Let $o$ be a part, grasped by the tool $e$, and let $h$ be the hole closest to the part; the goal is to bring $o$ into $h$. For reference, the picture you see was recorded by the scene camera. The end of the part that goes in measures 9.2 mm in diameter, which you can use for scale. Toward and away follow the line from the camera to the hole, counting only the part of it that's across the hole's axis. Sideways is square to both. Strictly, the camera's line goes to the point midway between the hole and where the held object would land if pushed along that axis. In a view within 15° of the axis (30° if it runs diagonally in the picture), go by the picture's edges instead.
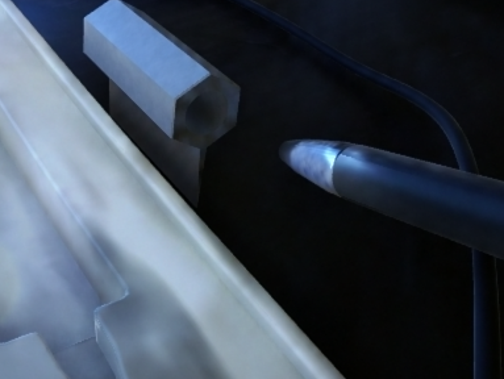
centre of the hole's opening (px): [206, 113]
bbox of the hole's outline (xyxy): [184, 90, 228, 135]
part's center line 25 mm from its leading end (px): [367, 176]
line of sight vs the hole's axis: 43°
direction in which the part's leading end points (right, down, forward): [-0.42, -0.10, 0.90]
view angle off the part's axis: 31°
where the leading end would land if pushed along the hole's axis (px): [241, 113]
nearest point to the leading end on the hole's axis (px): [252, 152]

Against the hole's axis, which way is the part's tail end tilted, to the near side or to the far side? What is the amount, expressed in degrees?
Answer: near side, 20°

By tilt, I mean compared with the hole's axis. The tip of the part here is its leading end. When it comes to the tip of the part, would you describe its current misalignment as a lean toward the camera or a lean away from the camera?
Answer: Away

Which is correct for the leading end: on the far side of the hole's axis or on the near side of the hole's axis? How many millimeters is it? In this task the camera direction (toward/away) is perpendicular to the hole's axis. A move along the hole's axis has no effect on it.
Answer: far side, 7 mm

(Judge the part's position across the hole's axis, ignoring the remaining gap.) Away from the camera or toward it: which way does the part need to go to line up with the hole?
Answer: toward
